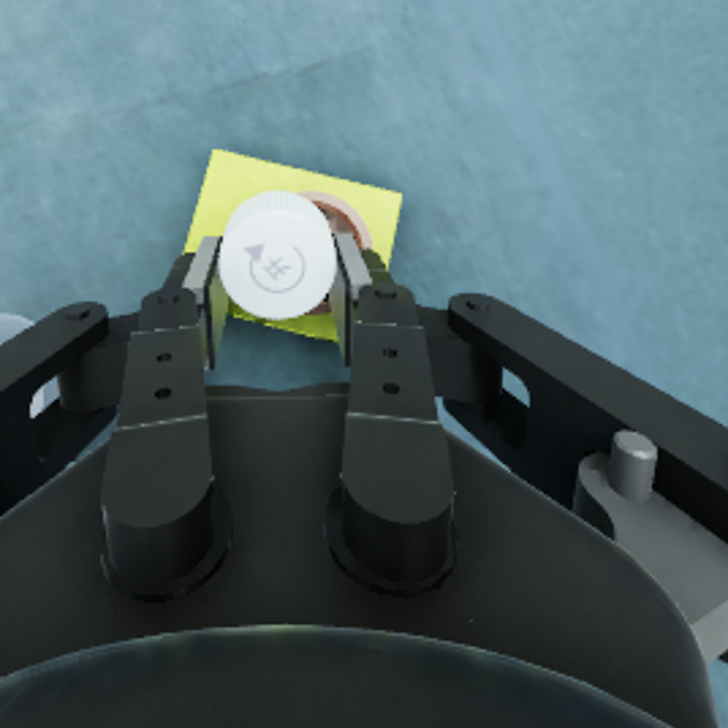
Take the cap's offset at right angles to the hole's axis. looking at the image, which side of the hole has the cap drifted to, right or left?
left

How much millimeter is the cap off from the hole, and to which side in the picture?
11 mm to the left

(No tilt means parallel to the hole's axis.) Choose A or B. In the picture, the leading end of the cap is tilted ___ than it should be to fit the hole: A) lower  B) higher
B

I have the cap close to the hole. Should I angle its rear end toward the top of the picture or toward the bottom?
Top

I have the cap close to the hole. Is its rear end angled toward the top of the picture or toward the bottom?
Bottom

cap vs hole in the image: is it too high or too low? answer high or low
high

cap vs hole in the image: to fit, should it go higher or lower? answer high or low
low
